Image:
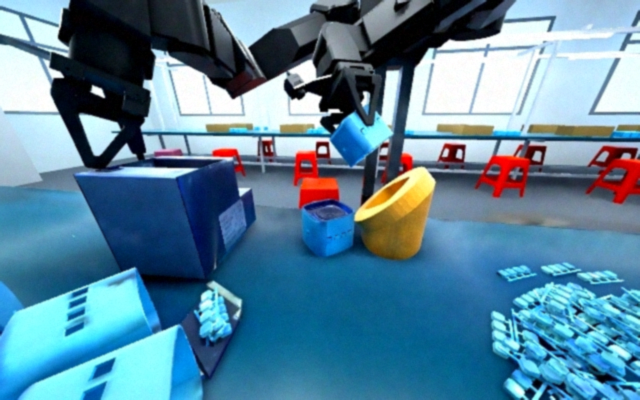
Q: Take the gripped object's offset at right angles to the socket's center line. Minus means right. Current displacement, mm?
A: -25.9 mm
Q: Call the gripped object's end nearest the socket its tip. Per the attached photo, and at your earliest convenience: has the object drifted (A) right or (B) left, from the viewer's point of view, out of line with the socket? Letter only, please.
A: A
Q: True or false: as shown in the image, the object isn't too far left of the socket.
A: True
